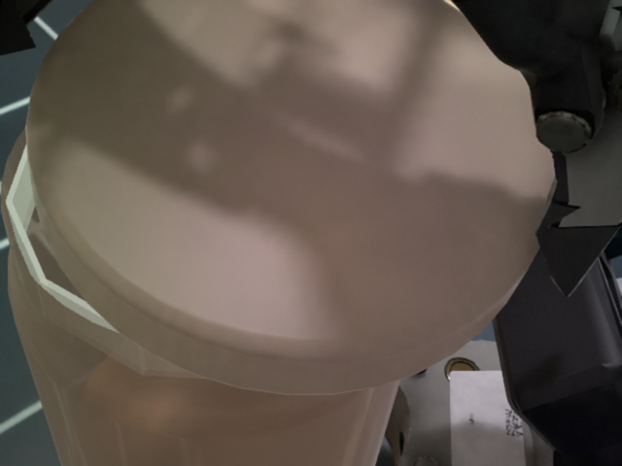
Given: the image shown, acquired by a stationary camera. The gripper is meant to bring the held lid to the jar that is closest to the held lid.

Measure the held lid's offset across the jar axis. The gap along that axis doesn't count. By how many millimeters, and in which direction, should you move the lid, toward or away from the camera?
13 mm away from the camera
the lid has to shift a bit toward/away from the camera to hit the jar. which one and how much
away, 13 mm
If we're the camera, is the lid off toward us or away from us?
toward us
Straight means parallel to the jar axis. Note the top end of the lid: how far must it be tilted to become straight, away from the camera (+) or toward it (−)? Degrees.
8°
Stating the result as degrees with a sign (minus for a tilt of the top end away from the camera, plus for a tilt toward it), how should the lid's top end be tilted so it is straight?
-8°
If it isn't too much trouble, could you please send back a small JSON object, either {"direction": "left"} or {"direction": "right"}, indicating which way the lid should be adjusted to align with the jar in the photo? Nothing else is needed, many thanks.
{"direction": "left"}
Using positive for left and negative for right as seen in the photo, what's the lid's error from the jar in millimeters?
-15 mm
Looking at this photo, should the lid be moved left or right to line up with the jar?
It should be moved left.
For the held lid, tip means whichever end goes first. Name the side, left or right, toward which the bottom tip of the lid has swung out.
left
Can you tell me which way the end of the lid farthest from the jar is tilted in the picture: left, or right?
Right
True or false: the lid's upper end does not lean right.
false
